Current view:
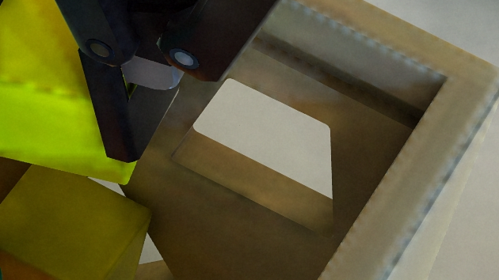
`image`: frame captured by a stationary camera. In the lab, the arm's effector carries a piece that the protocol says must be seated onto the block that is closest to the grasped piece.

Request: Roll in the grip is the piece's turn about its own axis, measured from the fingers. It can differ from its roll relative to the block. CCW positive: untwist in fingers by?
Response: -6°

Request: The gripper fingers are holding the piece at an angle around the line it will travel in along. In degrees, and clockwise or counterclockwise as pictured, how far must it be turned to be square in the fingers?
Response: 6 degrees, clockwise

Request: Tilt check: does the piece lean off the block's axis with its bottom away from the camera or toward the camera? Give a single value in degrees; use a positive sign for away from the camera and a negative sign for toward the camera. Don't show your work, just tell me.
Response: 10

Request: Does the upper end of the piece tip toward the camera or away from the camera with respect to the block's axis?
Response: Toward

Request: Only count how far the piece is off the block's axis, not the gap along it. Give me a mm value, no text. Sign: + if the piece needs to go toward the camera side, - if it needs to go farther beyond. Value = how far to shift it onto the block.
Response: -5.0

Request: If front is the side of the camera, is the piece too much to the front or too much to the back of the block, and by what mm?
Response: Too much to the front, 5.0 mm.

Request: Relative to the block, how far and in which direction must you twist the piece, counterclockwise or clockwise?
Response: Twist it 8° clockwise.

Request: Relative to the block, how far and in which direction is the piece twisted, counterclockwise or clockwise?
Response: It's twisted 8° counterclockwise.

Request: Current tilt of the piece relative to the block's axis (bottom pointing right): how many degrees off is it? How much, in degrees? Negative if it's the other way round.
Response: 15

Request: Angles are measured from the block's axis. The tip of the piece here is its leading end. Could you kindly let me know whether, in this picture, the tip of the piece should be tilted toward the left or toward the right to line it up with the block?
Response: The tip should be tilted toward the left.
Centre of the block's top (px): (65, 222)
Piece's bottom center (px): (84, 113)
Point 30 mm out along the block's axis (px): (87, 130)
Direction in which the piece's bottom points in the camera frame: [0.04, 0.59, 0.81]
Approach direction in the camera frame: [-0.24, 0.68, 0.69]
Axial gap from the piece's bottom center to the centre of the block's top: 40.4 mm
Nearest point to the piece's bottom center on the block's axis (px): (95, 97)
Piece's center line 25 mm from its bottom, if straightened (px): (103, 29)
